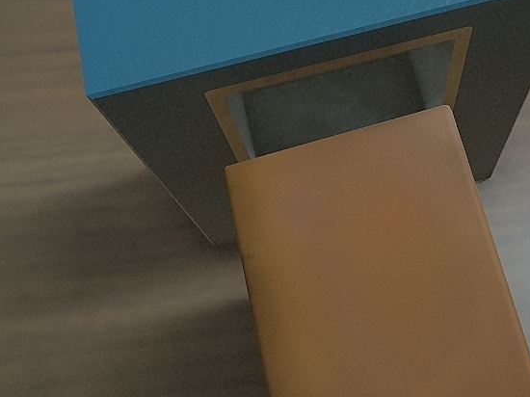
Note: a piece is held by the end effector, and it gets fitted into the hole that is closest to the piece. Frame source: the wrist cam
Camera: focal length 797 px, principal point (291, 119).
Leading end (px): (352, 173)
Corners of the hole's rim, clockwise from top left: (222, 96), (455, 38), (435, 139), (261, 182)
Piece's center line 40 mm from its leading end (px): (406, 381)
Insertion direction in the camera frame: [-0.22, -0.90, 0.38]
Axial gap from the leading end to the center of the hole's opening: 12.2 mm
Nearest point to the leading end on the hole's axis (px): (359, 175)
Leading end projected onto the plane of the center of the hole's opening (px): (337, 117)
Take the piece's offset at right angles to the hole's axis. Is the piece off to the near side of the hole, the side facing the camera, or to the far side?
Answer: near
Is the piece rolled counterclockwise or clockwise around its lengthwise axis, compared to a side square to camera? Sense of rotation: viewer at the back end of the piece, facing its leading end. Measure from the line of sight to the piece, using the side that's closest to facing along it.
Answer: Counterclockwise
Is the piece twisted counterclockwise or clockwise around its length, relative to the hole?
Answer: Counterclockwise
